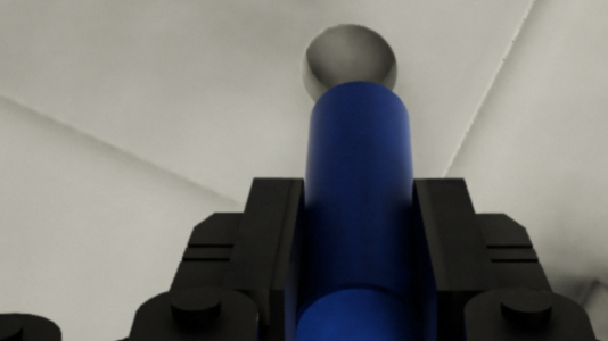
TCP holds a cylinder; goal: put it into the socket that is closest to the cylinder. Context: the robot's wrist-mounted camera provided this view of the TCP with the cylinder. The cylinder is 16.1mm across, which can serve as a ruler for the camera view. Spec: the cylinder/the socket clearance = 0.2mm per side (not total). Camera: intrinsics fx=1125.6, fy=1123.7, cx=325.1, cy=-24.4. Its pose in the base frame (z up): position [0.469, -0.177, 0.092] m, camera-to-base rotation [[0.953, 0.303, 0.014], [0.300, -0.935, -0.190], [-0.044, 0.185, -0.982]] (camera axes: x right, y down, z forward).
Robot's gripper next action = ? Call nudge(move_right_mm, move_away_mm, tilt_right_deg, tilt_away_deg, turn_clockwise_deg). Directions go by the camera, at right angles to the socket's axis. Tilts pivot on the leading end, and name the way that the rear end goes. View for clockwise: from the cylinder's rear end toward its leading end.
nudge(-2.4, -3.3, -1, -14, 0)
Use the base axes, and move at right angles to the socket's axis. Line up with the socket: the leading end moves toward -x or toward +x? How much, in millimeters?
3.1 mm -x
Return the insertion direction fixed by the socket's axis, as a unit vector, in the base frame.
[0.00, 0.00, -1.00]
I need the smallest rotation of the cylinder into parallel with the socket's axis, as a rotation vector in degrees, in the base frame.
[-13, -5, 0]
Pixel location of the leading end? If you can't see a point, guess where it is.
[359, 123]
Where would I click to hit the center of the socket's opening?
[348, 70]
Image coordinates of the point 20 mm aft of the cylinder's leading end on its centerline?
[359, 196]
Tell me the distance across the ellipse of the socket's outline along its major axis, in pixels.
95
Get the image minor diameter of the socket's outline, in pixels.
90
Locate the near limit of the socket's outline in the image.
[351, 23]
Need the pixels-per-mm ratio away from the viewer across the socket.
5.5
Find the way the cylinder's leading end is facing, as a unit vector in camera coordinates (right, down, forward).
[0.03, -0.41, 0.91]
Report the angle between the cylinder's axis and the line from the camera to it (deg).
32
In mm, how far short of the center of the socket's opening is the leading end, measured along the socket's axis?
19.4 mm
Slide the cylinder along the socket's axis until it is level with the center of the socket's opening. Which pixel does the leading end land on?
[361, 89]
